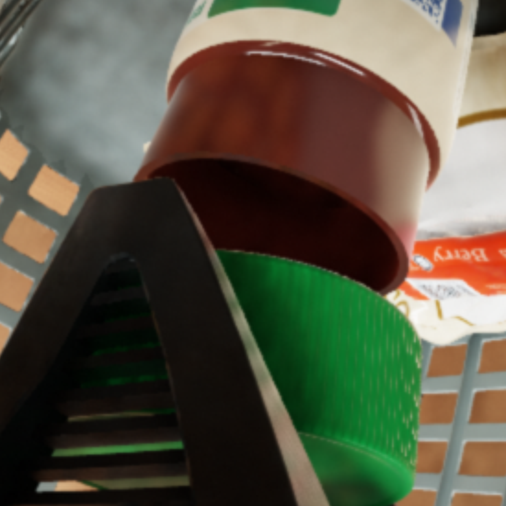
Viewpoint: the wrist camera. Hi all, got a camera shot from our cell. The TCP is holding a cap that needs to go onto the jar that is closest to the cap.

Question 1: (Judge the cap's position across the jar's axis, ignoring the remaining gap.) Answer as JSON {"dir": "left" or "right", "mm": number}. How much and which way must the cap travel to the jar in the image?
{"dir": "left", "mm": 0.8}
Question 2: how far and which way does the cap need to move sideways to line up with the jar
0.8 mm left
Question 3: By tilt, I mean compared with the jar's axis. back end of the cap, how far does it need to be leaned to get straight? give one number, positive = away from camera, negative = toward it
+8°
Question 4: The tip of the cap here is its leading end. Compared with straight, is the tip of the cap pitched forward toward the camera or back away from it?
The tip is pitched back away from the camera.
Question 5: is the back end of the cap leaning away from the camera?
no
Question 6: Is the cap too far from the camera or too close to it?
Too close to the camera, by 8.0 mm.
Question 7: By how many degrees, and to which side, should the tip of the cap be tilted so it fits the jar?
12° to the right
